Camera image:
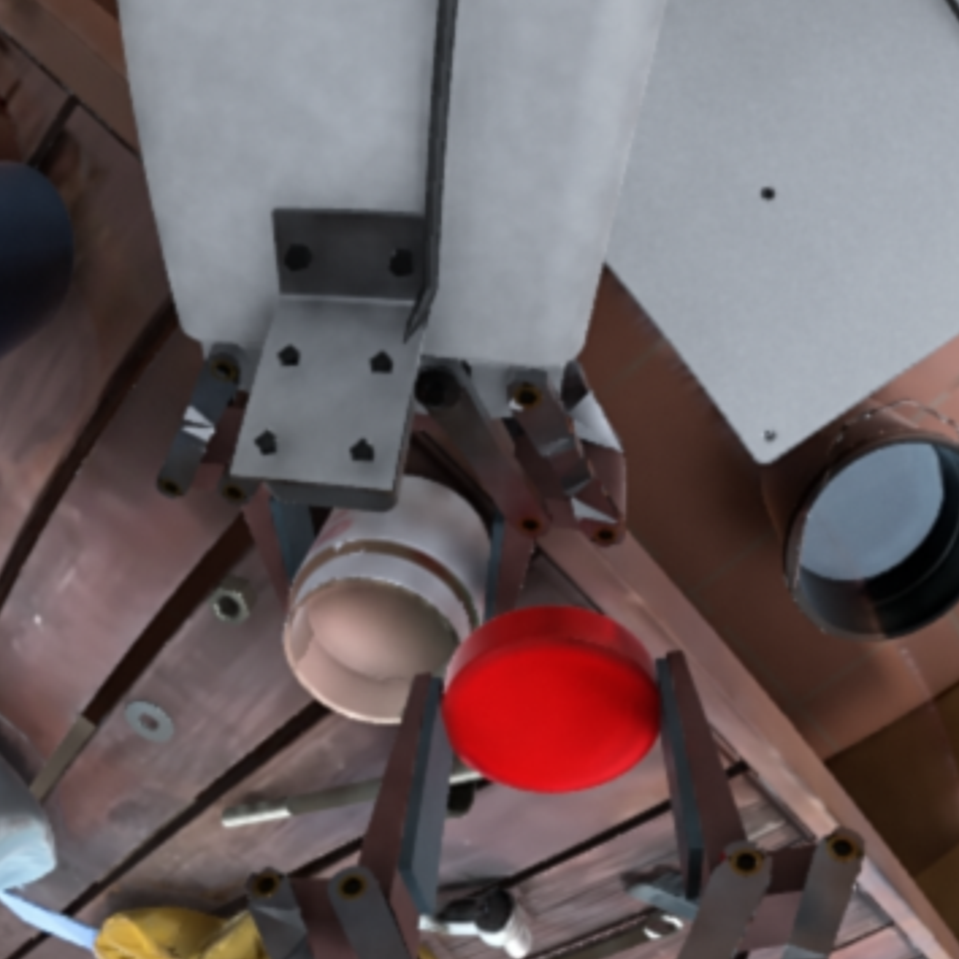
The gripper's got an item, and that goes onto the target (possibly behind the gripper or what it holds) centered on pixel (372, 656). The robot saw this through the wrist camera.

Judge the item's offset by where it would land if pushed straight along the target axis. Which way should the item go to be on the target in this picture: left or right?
left
